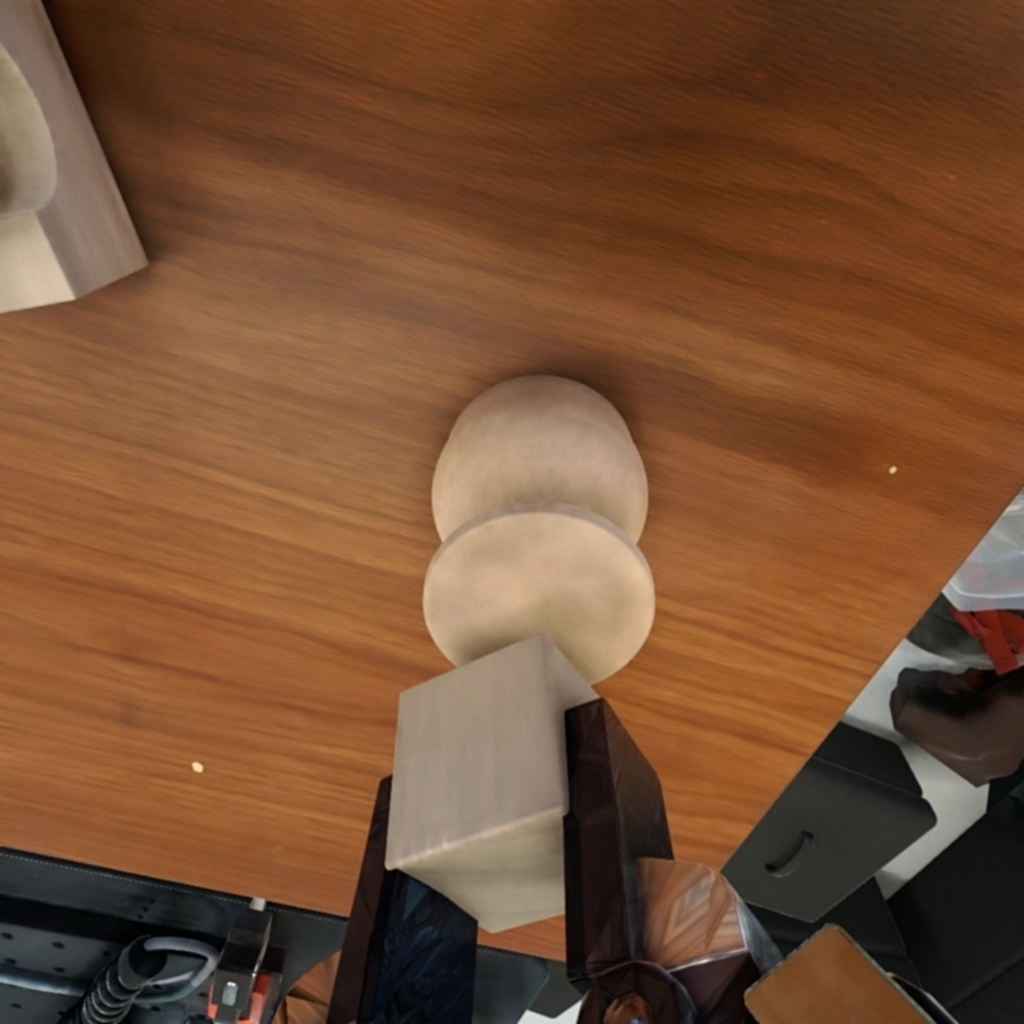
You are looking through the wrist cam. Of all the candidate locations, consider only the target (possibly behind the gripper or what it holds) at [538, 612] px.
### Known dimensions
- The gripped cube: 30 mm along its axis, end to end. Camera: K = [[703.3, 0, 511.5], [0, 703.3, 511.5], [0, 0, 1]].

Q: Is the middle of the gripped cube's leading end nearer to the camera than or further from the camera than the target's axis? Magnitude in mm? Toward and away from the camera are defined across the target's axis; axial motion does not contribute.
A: Further, 13.7 mm

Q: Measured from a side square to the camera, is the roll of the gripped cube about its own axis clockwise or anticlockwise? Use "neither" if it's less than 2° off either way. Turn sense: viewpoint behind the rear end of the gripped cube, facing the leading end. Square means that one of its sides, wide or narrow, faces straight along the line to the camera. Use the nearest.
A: Anticlockwise
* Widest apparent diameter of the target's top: 234 px
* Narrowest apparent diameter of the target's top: 183 px
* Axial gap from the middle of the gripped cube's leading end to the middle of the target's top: 8.9 mm

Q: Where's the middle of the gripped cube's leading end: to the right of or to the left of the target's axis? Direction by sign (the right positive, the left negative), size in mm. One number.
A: -4.0

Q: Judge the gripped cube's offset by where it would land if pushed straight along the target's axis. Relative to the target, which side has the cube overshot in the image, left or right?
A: Left
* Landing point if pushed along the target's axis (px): x=514, y=669

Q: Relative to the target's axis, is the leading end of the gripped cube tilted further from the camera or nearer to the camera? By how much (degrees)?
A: Nearer, 8°

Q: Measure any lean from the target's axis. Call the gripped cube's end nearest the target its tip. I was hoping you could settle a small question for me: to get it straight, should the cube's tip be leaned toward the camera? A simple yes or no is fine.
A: No
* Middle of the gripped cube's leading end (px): x=512, y=705

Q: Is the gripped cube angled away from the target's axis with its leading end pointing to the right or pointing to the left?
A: Left

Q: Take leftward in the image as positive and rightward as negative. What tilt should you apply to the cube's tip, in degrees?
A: -4°
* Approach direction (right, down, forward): [0.04, -0.51, 0.86]
